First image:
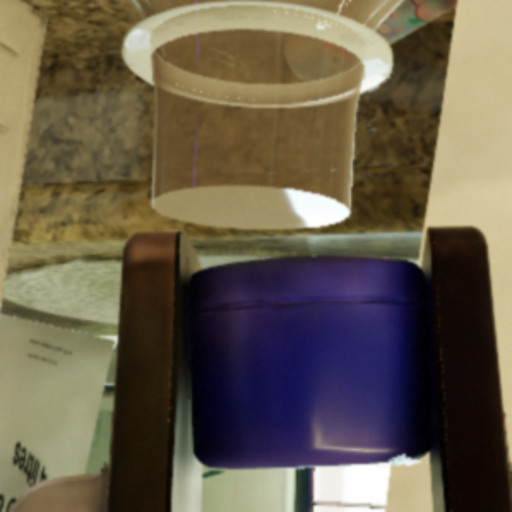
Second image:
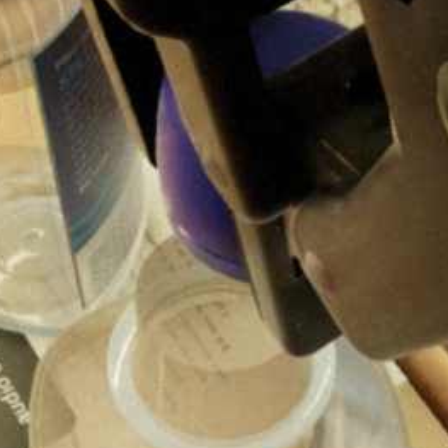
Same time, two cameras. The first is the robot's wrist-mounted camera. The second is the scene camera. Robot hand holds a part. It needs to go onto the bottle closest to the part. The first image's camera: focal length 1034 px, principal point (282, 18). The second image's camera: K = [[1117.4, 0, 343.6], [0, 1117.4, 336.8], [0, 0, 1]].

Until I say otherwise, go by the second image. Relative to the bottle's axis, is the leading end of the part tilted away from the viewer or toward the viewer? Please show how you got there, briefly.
If it were straight, the part would be seen about 36° from end-on
It's seen about 41° from end-on
Its tail end leans 41 - 36 = 5° away from the viewer, so its leading end points toward the viewer
Answer: toward
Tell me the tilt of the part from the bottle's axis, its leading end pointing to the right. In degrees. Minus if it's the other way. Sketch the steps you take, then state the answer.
Leading end at (276, 201)
10 mm back along its center line: (278, 149)
If it were straight, that would be at (279, 154)
The difference has a component of 0.7 px to the left
At about 7.96 px/mm, that's 0.7 / 7.96 = 0.1 mm
Its tail end leans asin(0.1 / 10) = 1° that way, so its leading end points to the right
Answer: +1
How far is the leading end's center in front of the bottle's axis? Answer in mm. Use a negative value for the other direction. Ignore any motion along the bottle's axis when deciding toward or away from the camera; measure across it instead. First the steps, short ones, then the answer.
The second image: leading end at (276, 201), bottle at (223, 293)
The first image: leading end at (305, 273), bottle at (250, 210)
Let g be the gap along the axis, d the offset away from the second image's camera, and s the offset to the right in the second image
s ≈ 6.6 mm
In the second image it looks 12.2 mm out along the axis: 0.52 g + 0.85 d - 0.04 s = 12.2
In the first image it looks 7.4 mm out along the axis: 0.98 g + 0.1 d + 0.19 s = 7.4
Solving: g = 5.1 mm, d = 11.5 mm
Answer: -11.5
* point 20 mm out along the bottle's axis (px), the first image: (241, 392)
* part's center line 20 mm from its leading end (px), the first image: (313, 446)
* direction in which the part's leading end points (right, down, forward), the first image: [-0.04, -0.93, 0.36]
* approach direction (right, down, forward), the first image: [0.03, -0.92, 0.39]
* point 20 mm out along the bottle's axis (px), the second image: (223, 203)
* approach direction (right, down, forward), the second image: [-0.09, 0.49, 0.87]
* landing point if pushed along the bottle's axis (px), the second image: (274, 223)
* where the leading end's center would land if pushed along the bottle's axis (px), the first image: (306, 232)
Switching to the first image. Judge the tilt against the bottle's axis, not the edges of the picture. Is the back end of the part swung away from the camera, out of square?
Yes
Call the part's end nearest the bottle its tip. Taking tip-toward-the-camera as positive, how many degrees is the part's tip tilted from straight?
2 degrees
